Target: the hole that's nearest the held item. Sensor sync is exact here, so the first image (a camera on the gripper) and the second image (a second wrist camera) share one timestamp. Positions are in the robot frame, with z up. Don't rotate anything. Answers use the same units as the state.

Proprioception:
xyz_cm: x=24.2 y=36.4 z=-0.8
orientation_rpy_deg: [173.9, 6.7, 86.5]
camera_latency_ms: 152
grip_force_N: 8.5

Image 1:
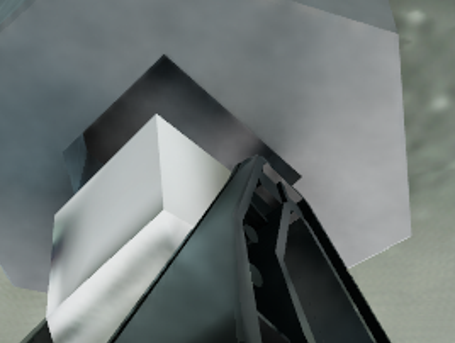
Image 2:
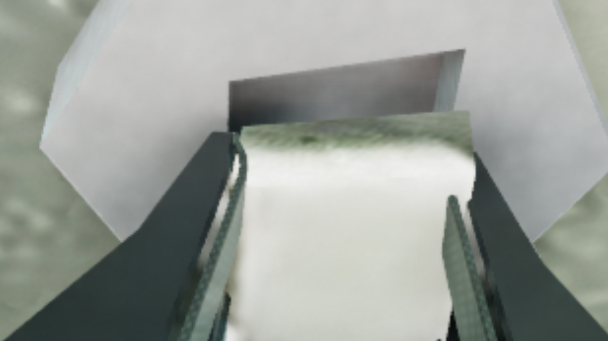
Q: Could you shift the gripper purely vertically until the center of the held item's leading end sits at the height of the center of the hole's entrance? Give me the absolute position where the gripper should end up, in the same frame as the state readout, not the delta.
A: x=24.2 y=36.4 z=-2.1

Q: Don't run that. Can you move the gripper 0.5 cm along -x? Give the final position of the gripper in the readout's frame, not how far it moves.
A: x=23.7 y=36.4 z=-0.8
